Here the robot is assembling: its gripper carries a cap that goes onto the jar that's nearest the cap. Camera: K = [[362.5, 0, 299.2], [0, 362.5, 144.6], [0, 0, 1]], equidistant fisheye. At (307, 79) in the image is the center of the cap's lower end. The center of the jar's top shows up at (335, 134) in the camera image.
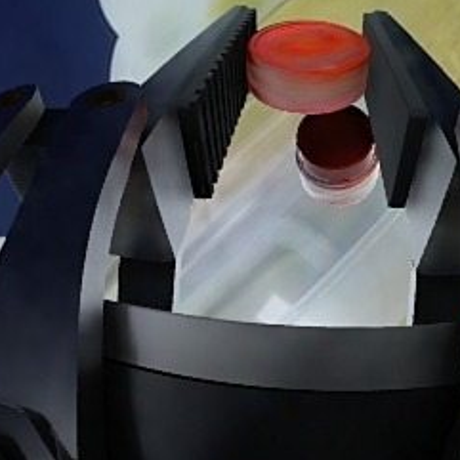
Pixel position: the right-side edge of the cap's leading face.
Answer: (365, 79)
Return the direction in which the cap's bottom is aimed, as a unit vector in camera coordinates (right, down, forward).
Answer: [-0.01, 0.74, 0.67]
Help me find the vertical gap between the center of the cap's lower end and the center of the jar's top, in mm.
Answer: 31 mm
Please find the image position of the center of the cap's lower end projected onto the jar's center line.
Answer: (329, 76)
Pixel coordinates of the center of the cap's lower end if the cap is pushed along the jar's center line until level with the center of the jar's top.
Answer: (317, 136)
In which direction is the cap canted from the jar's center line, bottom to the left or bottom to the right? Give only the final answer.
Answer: left
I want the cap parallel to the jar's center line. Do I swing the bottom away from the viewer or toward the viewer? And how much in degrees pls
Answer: away, 17.5°
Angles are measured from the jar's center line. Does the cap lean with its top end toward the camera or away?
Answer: away
